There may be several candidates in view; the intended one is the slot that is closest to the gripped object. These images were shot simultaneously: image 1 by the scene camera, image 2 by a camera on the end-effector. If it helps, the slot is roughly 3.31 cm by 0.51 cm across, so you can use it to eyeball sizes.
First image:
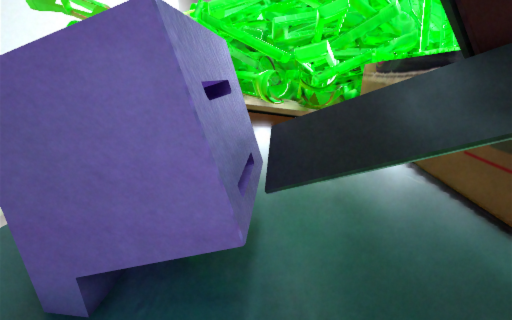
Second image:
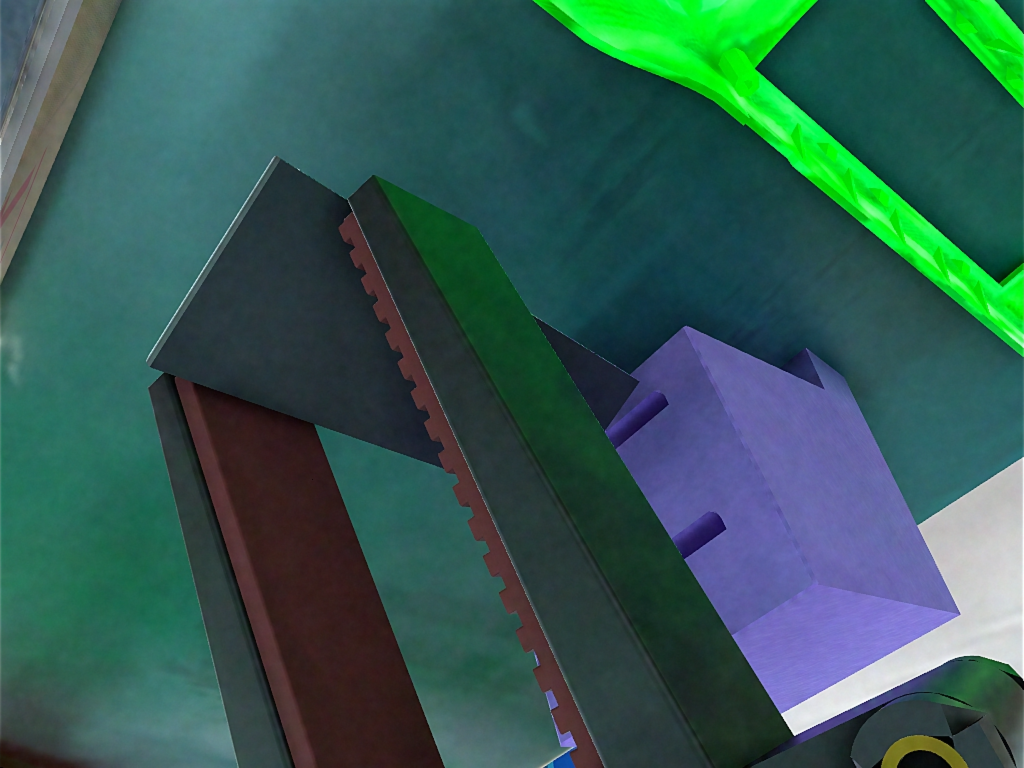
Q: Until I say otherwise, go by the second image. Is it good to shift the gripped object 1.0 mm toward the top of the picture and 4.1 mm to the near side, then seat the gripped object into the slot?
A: No. That move goes the wrong way. Tilt the gripped object's tail end 5° toward the bottom of the picture and 12° to the far side, pivoting on its leading end. Roll it 24° clockwise, as seen from its tail end. Shift the gripped object 1.0 mm toward the top of the picture and 4.1 mm to the far side. Then guide it straight in.
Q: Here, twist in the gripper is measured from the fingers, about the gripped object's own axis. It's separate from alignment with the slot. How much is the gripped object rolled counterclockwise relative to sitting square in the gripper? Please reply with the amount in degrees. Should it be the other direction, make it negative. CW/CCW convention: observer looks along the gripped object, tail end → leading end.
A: 23
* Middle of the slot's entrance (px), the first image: [247, 171]
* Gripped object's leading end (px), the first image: [270, 157]
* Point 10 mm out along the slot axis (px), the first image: [274, 164]
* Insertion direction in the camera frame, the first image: [-0.95, 0.24, 0.19]
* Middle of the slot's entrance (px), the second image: [609, 441]
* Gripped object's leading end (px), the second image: [590, 440]
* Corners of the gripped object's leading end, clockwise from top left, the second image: [630, 374], [639, 381], [551, 505], [542, 497]
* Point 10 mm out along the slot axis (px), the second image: [577, 431]
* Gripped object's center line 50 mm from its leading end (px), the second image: [431, 365]
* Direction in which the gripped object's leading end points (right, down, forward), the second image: [0.58, 0.29, 0.76]
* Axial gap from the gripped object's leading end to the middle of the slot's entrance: 9.5 mm
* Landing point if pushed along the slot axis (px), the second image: [621, 450]
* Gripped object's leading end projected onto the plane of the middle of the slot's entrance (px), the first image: [243, 163]
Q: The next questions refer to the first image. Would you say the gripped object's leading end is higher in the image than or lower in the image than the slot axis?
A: Higher
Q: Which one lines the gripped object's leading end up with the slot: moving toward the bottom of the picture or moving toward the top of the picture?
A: Down
